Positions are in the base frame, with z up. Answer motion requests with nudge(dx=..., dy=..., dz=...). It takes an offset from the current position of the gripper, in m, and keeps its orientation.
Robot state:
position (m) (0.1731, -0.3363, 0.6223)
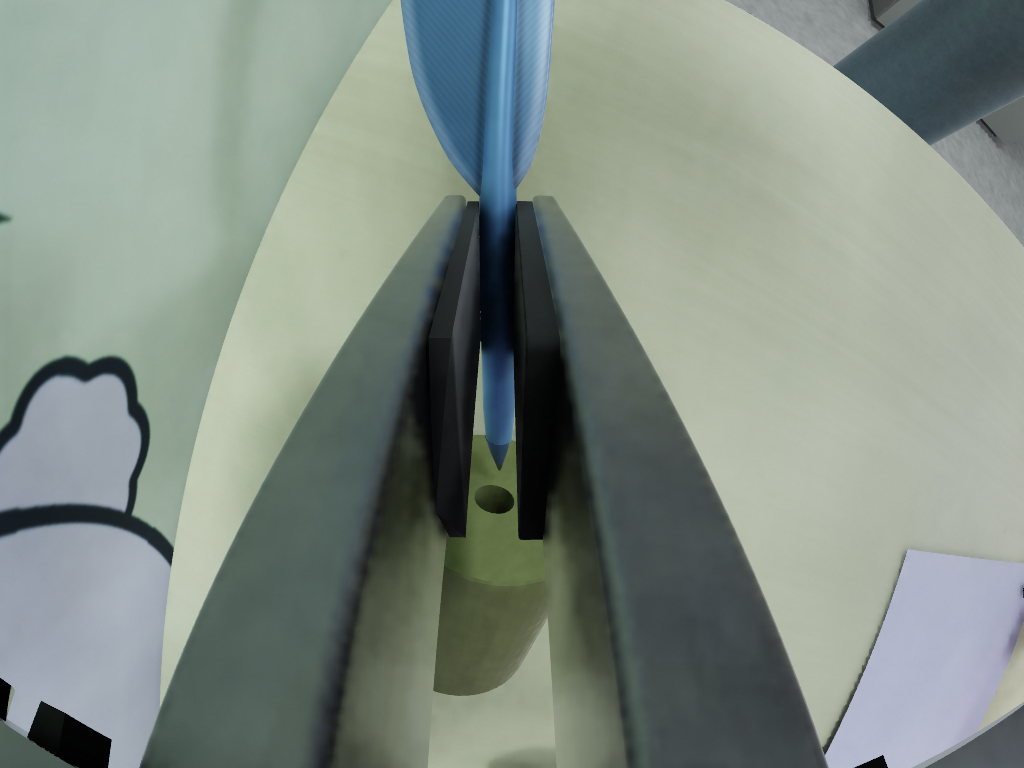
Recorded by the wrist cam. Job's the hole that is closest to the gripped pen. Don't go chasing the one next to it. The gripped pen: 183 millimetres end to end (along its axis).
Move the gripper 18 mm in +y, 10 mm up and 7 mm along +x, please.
nudge(dx=0.0070, dy=0.0180, dz=0.0100)
